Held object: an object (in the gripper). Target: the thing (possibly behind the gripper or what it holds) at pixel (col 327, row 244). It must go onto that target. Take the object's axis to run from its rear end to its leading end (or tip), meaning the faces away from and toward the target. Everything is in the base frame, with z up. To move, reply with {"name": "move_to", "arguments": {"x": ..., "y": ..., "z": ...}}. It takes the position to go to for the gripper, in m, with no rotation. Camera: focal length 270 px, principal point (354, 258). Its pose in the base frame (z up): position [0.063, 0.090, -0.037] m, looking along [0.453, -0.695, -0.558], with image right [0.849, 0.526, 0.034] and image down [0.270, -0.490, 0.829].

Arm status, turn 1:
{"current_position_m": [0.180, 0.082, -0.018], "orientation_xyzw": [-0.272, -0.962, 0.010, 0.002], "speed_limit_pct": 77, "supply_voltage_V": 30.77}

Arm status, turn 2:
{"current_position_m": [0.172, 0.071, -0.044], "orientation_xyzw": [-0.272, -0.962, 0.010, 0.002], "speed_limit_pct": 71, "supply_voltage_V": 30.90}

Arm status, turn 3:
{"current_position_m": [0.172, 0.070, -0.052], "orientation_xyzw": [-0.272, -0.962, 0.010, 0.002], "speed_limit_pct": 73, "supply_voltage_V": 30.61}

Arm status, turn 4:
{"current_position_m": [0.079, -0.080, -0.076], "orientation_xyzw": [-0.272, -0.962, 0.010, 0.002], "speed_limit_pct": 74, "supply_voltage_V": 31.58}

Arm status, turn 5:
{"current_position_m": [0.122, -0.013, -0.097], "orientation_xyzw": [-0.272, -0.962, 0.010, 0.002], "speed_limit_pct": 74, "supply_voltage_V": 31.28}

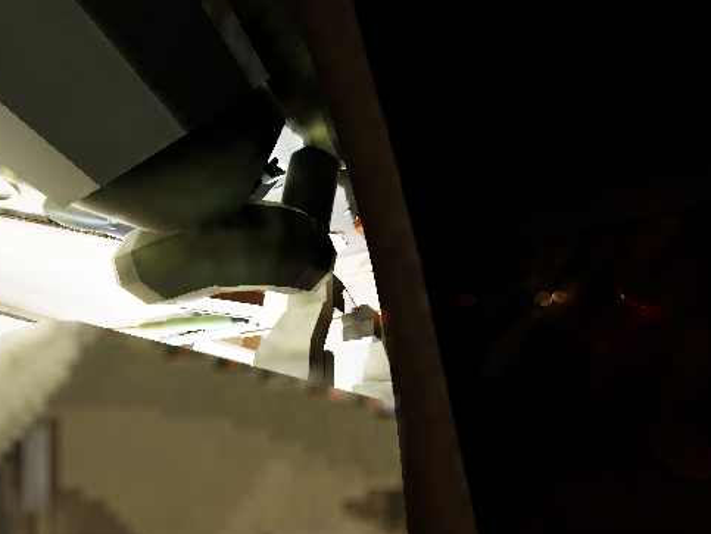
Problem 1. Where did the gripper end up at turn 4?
[0.079, -0.080, -0.076]
